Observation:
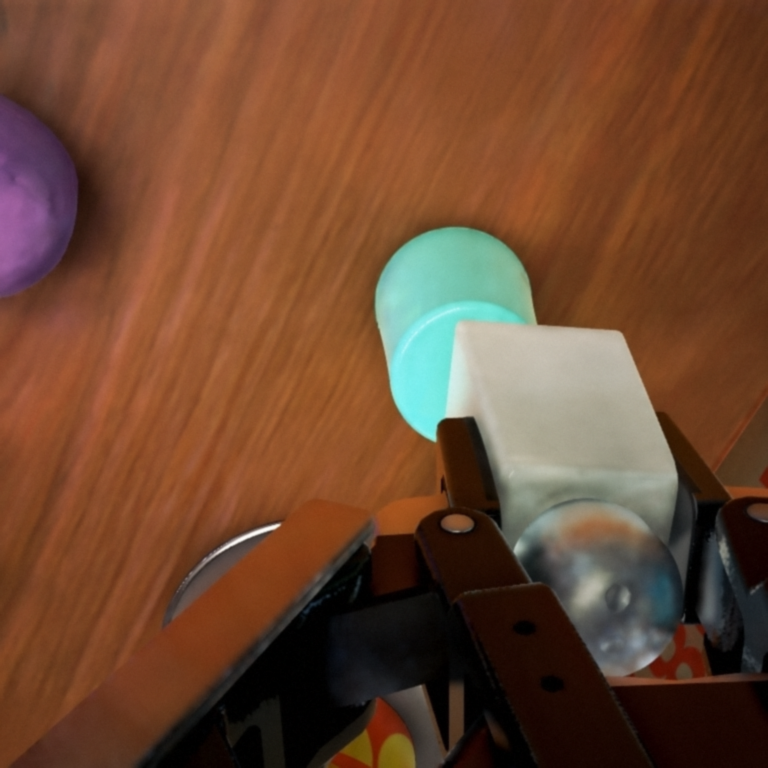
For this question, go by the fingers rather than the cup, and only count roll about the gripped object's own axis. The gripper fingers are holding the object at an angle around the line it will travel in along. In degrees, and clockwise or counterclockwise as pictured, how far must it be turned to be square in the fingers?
5.9 degrees, counterclockwise
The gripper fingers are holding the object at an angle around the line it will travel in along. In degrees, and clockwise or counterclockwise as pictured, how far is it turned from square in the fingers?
5.9 degrees, clockwise
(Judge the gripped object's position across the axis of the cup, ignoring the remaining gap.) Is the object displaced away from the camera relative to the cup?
No
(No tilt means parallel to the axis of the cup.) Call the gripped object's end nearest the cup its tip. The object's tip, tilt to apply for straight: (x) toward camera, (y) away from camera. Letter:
y
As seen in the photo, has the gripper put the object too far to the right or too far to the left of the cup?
It has put it too far to the right.
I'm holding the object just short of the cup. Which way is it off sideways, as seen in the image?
Right.
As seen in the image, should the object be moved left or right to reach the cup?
Left
